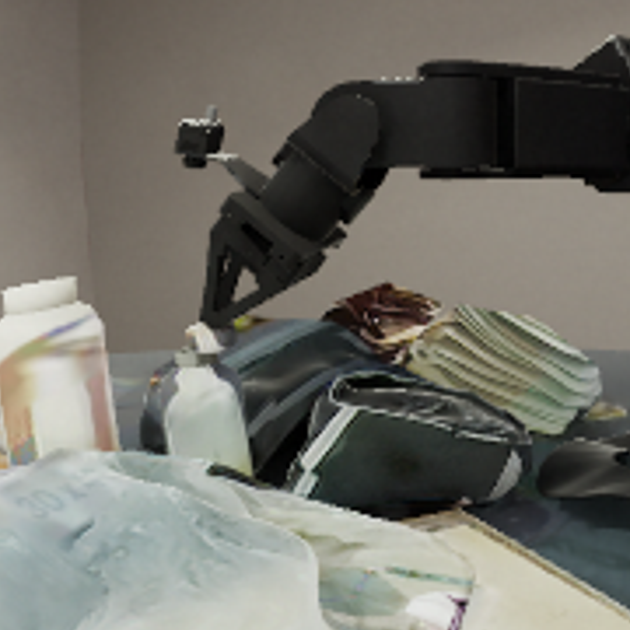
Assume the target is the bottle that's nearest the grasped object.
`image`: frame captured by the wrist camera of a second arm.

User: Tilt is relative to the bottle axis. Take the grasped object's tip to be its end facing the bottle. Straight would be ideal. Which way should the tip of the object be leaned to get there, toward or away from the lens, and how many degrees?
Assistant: Toward the lens, 10.5°
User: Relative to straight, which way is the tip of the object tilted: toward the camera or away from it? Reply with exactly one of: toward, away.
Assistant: away
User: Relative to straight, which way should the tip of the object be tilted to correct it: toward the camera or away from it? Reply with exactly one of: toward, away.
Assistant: toward
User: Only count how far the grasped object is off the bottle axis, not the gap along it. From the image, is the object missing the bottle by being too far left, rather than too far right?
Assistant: No
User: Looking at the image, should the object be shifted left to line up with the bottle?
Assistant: Yes
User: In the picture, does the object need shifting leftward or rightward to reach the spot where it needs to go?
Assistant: It needs shifting leftward.
